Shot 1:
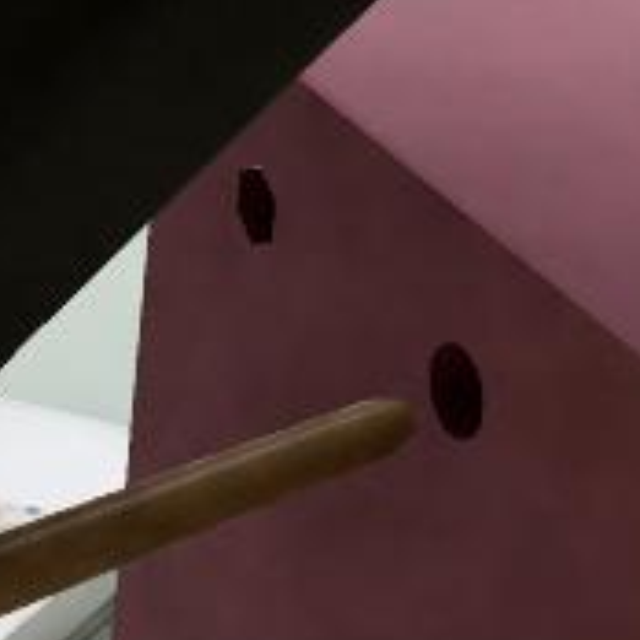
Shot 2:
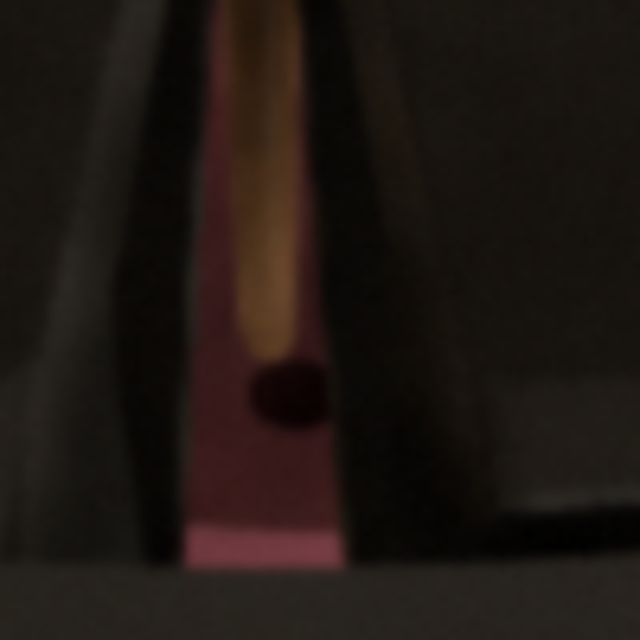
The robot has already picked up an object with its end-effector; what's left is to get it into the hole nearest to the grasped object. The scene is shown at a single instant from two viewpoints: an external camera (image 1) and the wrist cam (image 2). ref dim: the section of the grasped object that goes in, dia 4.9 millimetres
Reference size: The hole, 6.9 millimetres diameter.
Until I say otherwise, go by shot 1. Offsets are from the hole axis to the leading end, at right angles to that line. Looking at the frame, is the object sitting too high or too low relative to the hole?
Too low
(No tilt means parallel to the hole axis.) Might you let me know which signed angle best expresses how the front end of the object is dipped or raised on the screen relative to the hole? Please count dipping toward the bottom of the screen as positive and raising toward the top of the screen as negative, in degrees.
-8.3°
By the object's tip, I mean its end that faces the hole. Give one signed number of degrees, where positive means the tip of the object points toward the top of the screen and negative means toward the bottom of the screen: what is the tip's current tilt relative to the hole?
8.3
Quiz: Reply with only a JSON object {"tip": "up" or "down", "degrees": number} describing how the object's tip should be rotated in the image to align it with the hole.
{"tip": "down", "degrees": 8.3}
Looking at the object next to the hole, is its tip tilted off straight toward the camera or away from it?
Its tip is tilted off toward the camera.
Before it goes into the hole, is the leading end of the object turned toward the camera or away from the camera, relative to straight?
toward
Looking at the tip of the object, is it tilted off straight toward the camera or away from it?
Toward
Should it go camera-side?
No.
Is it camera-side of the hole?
Yes.
